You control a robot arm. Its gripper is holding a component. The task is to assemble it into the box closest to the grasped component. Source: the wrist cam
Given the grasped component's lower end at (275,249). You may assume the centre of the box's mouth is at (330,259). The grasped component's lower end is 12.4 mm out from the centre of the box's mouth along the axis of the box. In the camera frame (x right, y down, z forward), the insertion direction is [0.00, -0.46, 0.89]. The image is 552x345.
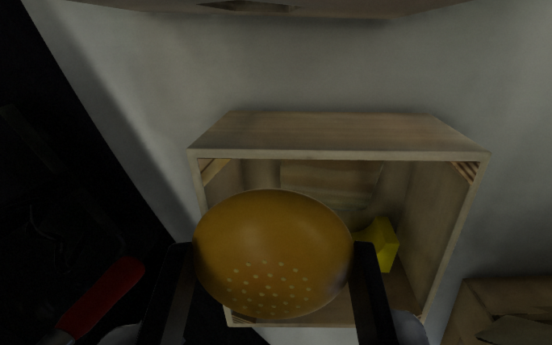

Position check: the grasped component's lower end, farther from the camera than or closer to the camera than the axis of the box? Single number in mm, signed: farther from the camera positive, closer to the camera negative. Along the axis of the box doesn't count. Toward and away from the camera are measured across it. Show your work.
Leading end at (275,249), box at (330,259)
Gap along the axis ≈ 12.4 mm
Pushed straight in, it lands at (278,230)
Its miss has a component of 27.9 px closer to the camera
Scale that way ≈ 1.38 px/mm
Offset = 27.9 / 1.38 = 20.2 mm
Answer: -20.2
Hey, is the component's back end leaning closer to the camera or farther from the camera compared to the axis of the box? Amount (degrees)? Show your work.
If it were straight, the component would be seen about 47° from end-on
It's seen about 47° from end-on
Its back end leans 47 - 47 = 0°
Answer: 0°
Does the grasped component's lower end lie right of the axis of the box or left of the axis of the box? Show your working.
Leading end at (275,249), box at (330,259)
Gap along the axis ≈ 12.4 mm
Pushed straight in, it lands at (278,230)
Its miss has a component of 52.7 px left
Scale that way ≈ 1.89 px/mm
Offset = 52.7 / 1.89 = 27.9 mm
Answer: left
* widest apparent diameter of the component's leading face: 152 px
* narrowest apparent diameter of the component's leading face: 109 px
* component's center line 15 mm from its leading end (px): (270,277)
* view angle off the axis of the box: 49°
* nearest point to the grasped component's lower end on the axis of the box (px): (332,279)
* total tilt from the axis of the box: 0°
